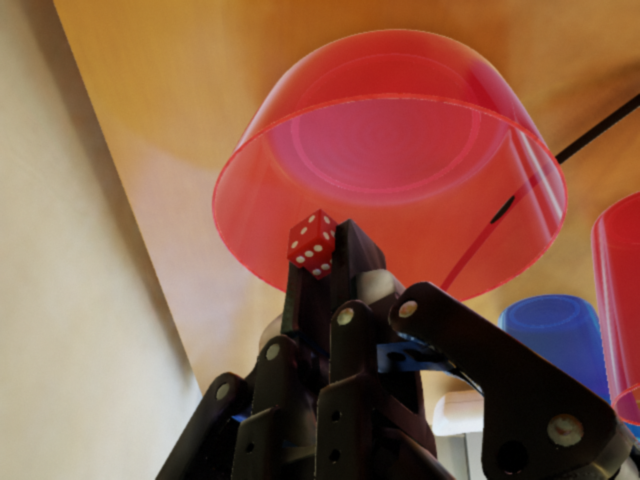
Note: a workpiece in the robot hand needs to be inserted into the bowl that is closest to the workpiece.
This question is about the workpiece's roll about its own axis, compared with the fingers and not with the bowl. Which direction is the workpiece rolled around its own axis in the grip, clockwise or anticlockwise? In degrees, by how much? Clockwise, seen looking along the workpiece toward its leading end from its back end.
5° anticlockwise
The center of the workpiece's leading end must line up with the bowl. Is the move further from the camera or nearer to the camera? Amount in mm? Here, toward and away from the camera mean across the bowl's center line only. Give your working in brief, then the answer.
Leading end at x=318, y=230, bowl at x=383, y=229
Gap along the axis ≈ 5.8 mm
Pushed straight in, it lands at x=319, y=216
Its miss has a component of 11.8 px nearer to the camera
Scale that way ≈ 1.73 px/mm
Offset = 11.8 / 1.73 = 6.8 mm
=> 6.8 mm further
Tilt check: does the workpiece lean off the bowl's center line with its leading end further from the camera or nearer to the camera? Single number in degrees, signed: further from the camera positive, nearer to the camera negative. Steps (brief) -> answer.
If it were straight, the workpiece would be seen about 54° from end-on
It's seen about 42° from end-on
Its back end leans 54 - 42 = 12° nearer to the camera, so its leading end points further from the camera
=> +12
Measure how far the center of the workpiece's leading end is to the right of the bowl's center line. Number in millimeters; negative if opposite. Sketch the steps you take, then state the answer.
Leading end at x=318, y=230, bowl at x=383, y=229
Gap along the axis ≈ 5.8 mm
Pushed straight in, it lands at x=319, y=216
Its miss has a component of 63.6 px to the left
Scale that way ≈ 2.89 px/mm
Offset = 63.6 / 2.89 = 22.0 mm
=> -22.0
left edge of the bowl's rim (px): x=215, y=227
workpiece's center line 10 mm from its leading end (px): x=317, y=250
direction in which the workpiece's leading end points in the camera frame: [0.03, -0.68, 0.74]
